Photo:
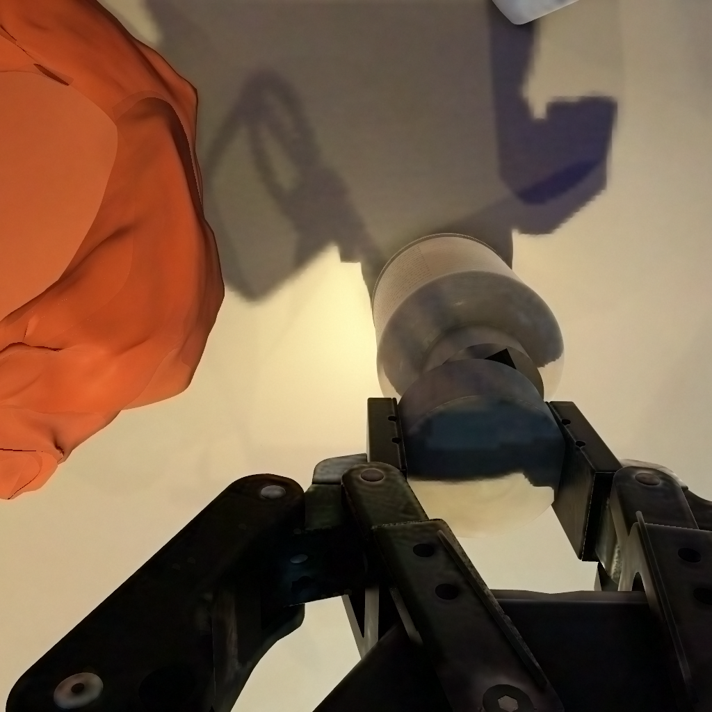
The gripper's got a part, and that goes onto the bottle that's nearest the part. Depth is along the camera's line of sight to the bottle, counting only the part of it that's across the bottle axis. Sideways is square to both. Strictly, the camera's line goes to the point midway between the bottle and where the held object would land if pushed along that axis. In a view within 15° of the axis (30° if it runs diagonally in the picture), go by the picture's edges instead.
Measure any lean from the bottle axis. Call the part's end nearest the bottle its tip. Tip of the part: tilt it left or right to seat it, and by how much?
Left by 3°
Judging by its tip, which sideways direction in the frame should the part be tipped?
Left
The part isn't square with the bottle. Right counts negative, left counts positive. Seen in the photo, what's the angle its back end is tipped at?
3°
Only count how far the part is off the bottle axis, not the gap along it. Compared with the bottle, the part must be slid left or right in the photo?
Right
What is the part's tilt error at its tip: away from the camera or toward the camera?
The tip is off by 5° toward the camera.
